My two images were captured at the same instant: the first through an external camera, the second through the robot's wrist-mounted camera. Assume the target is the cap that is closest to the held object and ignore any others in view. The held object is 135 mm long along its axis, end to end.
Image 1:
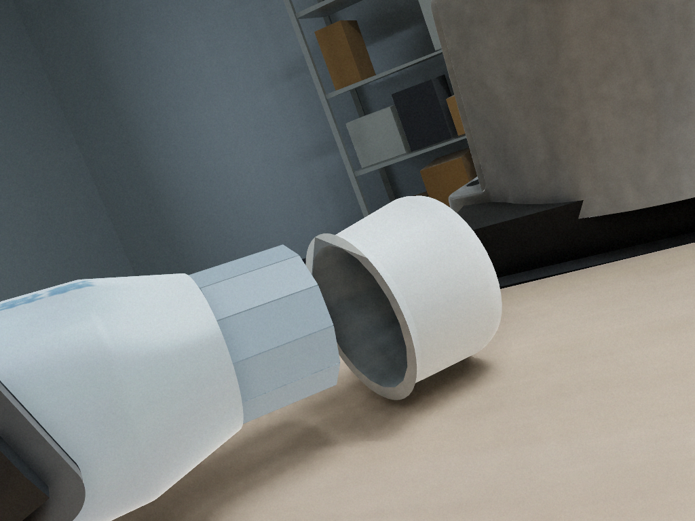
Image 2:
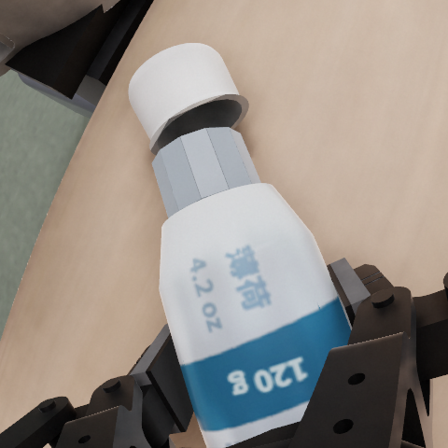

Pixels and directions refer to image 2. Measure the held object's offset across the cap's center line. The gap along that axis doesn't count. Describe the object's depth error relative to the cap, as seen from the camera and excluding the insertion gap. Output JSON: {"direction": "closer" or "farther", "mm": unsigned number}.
{"direction": "closer", "mm": 3.8}
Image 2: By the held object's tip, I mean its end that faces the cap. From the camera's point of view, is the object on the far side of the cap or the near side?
The near side
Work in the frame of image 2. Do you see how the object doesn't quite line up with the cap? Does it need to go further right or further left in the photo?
It needs to go further right.
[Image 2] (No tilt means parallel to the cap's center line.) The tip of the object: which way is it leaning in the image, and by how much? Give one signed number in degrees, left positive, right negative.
-6°
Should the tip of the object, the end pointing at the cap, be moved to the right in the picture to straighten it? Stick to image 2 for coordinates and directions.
No
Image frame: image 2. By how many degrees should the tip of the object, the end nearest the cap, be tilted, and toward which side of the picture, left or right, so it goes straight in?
6° to the left
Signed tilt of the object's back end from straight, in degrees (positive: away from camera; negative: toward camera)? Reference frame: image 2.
-5°
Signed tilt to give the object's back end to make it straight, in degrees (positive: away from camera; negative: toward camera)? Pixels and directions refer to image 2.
+5°
